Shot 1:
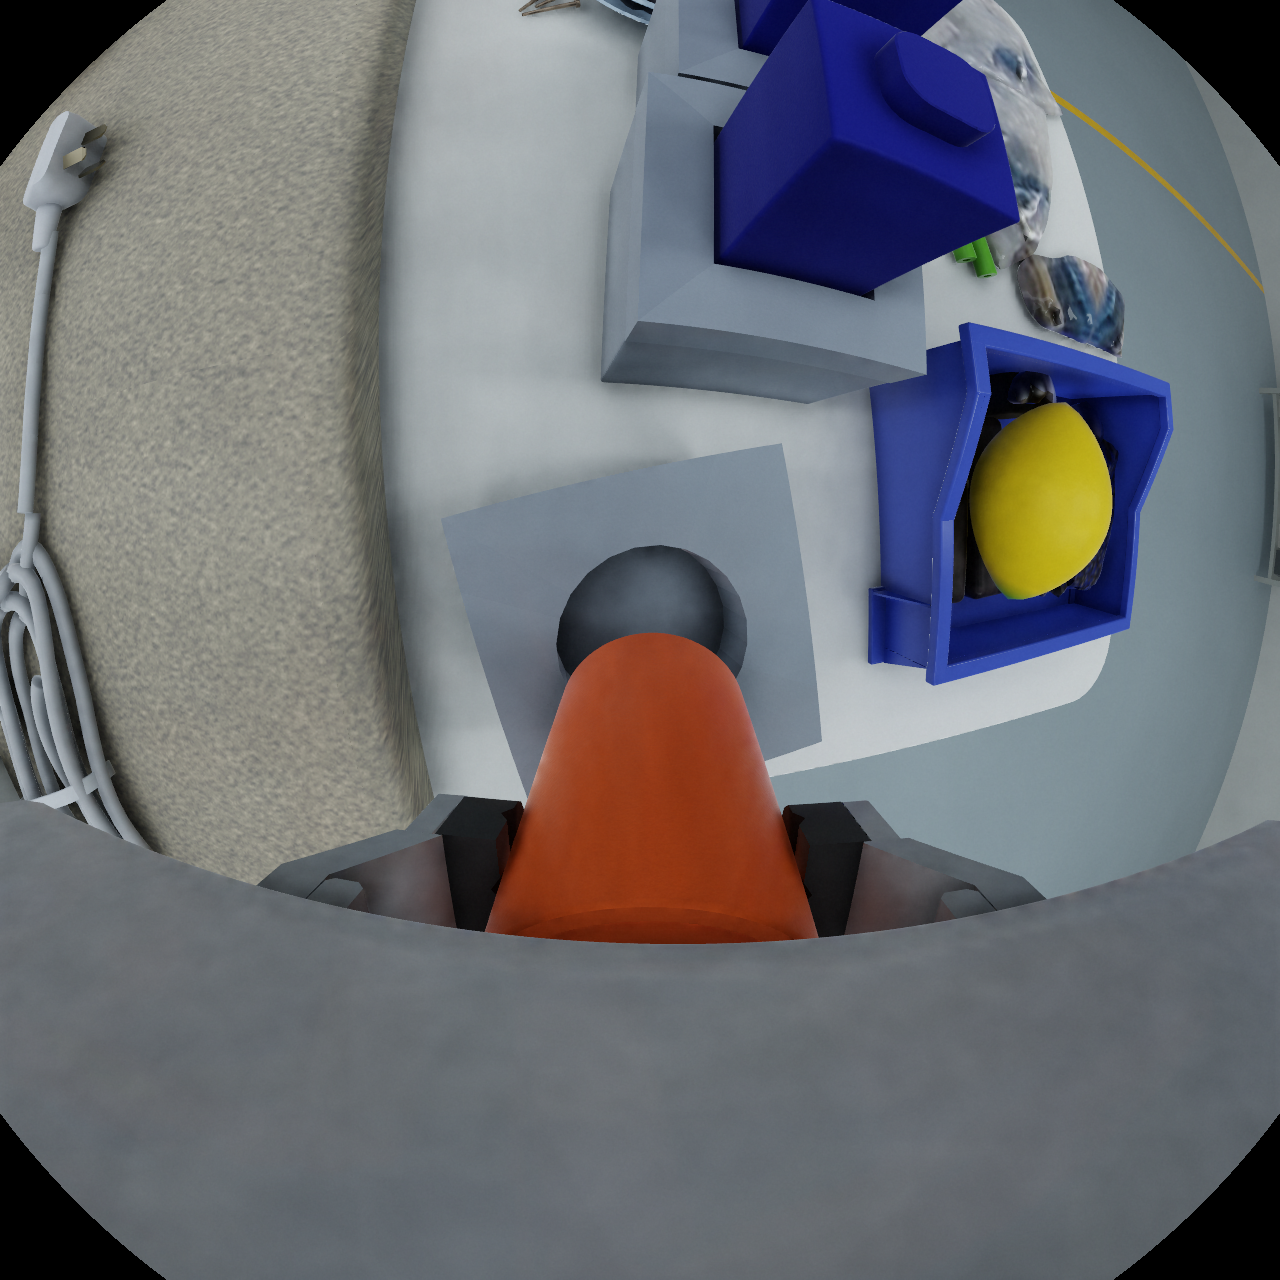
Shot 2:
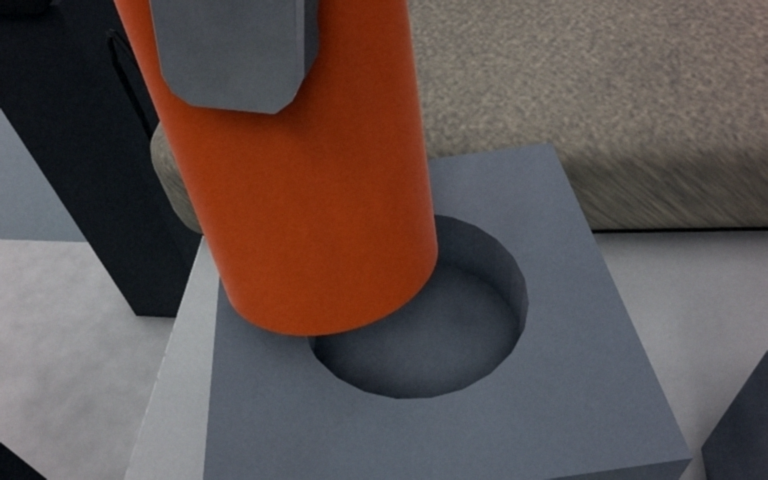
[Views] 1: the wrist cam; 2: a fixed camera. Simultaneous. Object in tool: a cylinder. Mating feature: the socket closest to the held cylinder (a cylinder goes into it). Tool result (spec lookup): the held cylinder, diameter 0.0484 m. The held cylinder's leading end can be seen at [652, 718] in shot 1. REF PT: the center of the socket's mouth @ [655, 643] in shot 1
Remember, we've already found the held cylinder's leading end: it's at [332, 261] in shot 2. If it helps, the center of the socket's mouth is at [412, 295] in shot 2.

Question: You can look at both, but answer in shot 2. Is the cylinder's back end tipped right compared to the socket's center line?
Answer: No
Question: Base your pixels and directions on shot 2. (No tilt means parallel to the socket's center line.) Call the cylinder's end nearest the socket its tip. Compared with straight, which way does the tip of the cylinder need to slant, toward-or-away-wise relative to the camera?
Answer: Away from the camera
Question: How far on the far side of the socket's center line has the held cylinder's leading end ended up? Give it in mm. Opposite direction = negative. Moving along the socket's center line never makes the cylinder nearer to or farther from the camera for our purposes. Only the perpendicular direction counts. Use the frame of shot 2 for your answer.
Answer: 6.7
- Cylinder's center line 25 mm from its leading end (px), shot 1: [652, 771]
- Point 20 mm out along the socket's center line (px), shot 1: [673, 666]
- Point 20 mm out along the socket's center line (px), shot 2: [407, 237]
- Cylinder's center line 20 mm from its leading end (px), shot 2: [313, 187]
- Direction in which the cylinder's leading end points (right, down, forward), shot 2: [0.15, 0.80, 0.58]
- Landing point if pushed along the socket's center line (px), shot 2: [337, 284]
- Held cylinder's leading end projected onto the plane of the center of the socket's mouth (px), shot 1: [646, 707]
